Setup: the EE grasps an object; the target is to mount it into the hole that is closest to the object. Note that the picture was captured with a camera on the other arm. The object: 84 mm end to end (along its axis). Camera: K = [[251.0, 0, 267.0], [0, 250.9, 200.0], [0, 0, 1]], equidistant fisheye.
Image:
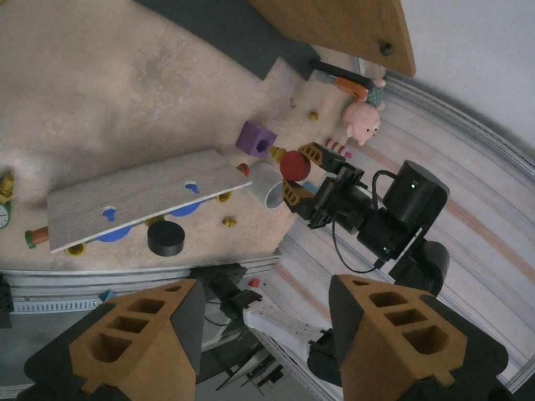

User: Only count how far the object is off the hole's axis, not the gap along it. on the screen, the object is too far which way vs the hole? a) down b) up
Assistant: b
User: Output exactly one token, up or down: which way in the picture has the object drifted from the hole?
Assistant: up
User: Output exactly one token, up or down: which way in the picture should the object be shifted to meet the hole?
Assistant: down
